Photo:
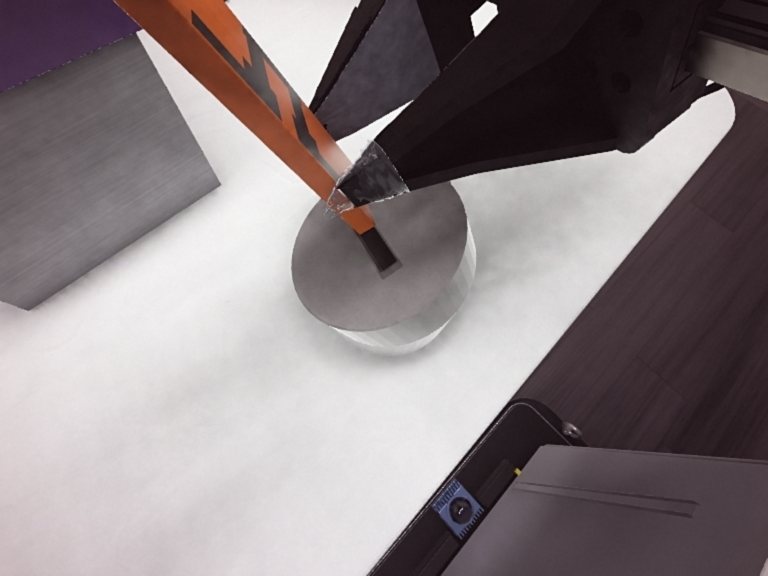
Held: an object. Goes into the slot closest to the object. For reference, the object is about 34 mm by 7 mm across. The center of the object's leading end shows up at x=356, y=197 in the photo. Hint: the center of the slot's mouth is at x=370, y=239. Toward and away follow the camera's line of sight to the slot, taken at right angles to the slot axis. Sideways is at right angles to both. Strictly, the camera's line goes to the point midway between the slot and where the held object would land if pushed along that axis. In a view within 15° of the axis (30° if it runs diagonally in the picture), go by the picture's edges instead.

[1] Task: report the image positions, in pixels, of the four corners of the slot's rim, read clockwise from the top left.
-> x=347, y=220, x=362, y=209, x=397, y=260, x=380, y=272
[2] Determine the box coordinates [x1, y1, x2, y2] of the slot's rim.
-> [347, 209, 397, 272]
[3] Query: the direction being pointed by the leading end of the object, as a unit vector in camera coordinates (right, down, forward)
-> [0.43, 0.34, 0.84]
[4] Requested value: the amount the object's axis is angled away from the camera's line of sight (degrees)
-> 46
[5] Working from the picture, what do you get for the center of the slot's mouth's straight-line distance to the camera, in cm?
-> 15.8 cm
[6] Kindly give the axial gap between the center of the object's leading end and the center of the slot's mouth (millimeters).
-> 27.6
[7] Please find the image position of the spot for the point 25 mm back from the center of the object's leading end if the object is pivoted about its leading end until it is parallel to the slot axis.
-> x=322, y=151
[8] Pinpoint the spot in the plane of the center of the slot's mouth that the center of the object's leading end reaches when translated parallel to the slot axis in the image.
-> x=382, y=234
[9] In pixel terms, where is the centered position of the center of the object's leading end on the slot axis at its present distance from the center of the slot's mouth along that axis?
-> x=342, y=204
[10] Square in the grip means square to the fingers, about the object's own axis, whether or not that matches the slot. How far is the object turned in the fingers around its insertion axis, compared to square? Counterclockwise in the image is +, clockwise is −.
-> -14°
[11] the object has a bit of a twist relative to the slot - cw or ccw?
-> cw
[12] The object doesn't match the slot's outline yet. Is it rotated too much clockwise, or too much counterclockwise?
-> It's rotated too much clockwise.
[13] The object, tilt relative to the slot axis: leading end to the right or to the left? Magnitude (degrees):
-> 5° right
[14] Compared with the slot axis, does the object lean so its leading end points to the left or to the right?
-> Right
